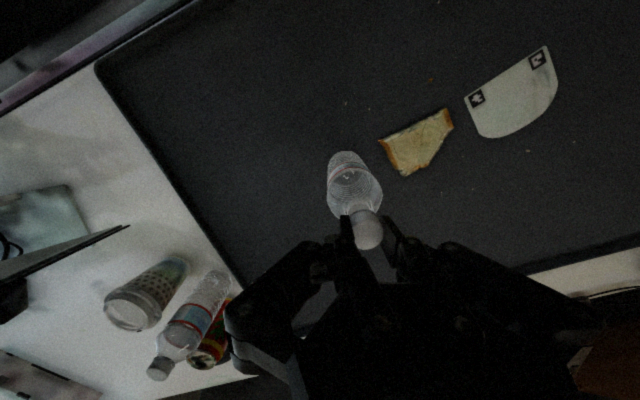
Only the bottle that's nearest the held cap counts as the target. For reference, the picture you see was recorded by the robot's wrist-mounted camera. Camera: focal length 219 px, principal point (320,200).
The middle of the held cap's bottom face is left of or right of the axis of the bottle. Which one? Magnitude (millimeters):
0 mm
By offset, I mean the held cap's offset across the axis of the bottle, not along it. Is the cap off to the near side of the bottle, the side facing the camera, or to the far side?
near
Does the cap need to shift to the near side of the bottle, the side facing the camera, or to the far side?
far
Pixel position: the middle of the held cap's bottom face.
(362,224)
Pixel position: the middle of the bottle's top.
(359,214)
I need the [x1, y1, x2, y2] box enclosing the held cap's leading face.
[345, 208, 379, 239]
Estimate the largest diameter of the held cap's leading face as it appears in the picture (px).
35 px
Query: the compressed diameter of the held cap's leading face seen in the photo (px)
31 px
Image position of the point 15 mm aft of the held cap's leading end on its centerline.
(366,234)
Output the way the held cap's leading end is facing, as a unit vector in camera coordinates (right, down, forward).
[0.01, -0.35, 0.94]
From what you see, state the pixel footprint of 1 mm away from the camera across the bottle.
1.0
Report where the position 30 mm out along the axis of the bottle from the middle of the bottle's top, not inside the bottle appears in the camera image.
(364,231)
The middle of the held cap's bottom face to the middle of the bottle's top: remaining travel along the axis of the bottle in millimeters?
28 mm
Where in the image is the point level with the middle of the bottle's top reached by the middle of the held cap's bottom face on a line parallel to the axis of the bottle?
(358,210)
